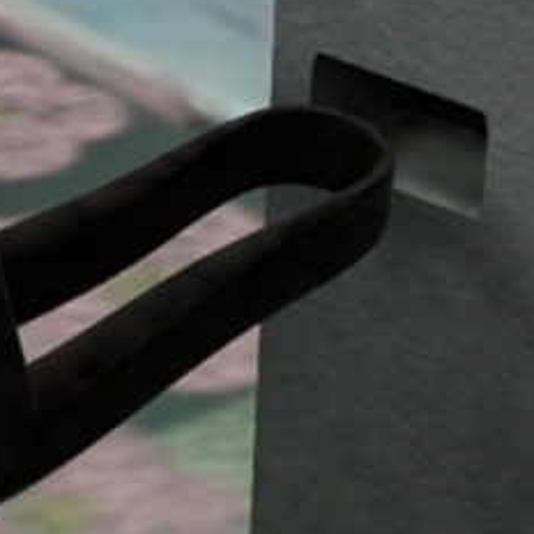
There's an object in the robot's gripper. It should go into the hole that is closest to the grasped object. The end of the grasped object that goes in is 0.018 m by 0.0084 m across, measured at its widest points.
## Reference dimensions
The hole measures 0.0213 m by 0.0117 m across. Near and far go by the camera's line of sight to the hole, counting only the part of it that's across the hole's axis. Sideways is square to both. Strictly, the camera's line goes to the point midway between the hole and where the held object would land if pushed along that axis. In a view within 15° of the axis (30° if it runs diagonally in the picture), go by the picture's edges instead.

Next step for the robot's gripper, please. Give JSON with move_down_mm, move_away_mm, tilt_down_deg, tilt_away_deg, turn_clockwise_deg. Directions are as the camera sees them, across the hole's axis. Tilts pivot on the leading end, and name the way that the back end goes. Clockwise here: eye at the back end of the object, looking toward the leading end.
{"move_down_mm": 0.1, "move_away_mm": 0.2, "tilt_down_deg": 0, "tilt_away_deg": 0, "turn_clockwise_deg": -6}
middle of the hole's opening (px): (396, 135)
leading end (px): (357, 155)
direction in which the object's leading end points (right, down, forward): [0.53, -0.34, 0.77]
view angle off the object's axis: 43°
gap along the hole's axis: 6.5 mm
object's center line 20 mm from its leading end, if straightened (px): (230, 226)
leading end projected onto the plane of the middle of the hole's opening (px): (397, 133)
